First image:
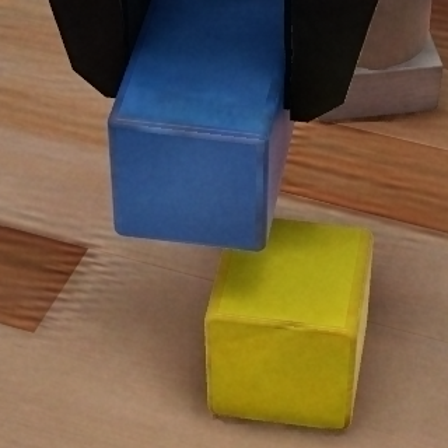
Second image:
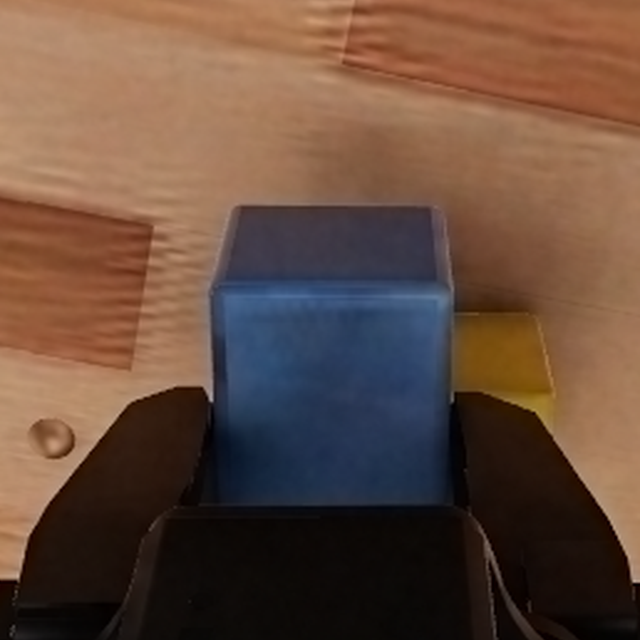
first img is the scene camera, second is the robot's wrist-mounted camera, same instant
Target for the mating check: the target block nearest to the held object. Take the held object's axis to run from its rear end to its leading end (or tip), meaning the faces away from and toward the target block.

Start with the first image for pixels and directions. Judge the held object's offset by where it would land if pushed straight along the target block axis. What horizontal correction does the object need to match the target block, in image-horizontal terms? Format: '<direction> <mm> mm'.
right 14.9 mm
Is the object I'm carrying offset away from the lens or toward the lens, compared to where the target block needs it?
It's offset away from the lens.
